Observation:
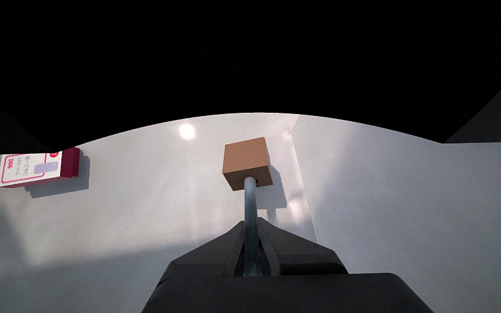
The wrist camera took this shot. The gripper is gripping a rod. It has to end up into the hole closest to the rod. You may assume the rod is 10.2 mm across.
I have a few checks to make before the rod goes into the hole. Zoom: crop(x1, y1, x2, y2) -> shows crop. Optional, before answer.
crop(210, 130, 310, 230)
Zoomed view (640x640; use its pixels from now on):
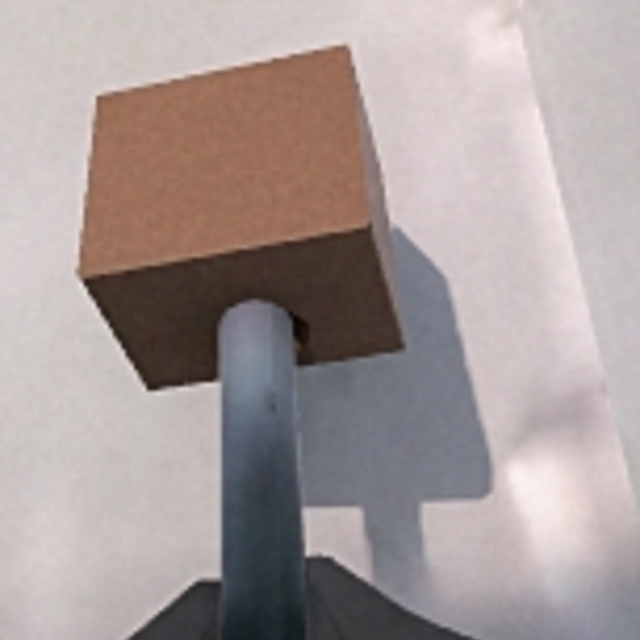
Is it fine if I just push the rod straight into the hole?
Not yet. Move the rod 1.9 mm right and 5.2 mm away from the camera. Then slide it straight in.
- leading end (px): (255, 320)
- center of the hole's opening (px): (269, 334)
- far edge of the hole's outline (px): (270, 357)
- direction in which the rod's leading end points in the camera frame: [-0.02, -0.71, 0.71]
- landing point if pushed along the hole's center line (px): (255, 313)
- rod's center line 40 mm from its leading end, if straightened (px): (263, 597)
